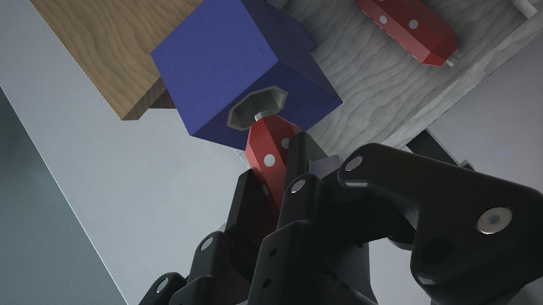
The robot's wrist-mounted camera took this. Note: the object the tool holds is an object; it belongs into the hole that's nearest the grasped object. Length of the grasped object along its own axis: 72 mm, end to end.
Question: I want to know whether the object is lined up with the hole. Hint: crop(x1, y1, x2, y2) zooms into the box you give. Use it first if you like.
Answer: crop(200, 50, 340, 190)
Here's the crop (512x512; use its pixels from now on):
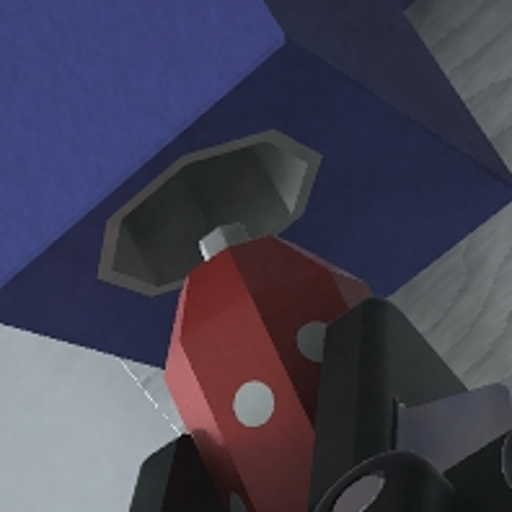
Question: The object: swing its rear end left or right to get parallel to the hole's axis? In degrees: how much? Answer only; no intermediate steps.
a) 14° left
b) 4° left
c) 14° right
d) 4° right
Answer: d
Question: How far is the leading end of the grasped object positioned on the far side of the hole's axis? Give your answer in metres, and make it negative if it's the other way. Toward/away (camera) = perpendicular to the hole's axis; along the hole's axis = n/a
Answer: -0.003
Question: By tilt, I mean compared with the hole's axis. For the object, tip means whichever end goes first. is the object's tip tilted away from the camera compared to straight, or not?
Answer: no
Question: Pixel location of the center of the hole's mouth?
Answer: (210, 216)
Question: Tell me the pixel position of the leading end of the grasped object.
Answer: (220, 235)
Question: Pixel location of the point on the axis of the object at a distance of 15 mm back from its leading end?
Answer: (276, 354)
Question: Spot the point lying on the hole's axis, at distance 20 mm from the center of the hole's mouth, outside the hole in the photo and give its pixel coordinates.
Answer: (292, 360)
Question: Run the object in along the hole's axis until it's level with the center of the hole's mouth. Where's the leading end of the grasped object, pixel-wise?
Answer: (203, 205)
